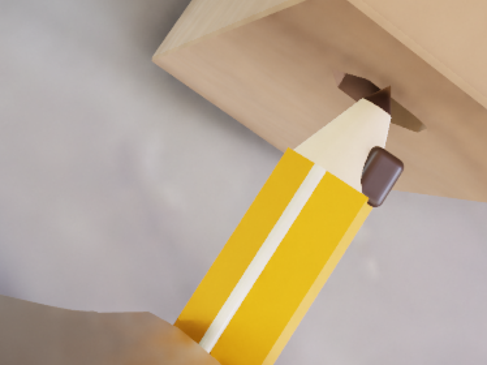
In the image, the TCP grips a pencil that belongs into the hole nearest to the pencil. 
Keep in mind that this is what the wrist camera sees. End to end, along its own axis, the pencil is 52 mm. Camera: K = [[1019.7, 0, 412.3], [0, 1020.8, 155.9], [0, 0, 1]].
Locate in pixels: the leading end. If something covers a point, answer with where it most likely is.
(390, 85)

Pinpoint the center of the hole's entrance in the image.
(377, 101)

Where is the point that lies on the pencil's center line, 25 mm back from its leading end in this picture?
(243, 315)

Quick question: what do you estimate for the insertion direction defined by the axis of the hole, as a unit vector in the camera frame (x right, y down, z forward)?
[0.52, -0.83, 0.21]

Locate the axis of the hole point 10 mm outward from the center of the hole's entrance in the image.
(324, 184)

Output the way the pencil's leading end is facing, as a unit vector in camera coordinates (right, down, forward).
[0.53, -0.84, 0.09]

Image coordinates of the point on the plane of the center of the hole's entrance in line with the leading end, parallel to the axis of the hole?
(391, 85)

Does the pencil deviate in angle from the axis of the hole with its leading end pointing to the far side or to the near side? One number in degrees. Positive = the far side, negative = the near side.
-7

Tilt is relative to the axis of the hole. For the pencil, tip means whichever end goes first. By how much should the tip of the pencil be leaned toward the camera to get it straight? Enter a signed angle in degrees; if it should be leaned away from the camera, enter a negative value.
-7°

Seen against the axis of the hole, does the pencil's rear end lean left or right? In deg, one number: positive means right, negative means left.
0

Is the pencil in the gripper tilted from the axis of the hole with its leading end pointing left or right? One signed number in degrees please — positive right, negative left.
0

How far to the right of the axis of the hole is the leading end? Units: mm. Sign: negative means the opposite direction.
0.3

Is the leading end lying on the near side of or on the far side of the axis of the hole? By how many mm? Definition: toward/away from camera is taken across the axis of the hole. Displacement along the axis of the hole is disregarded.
near side, 8.7 mm

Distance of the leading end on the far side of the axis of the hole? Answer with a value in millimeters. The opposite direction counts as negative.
-8.7
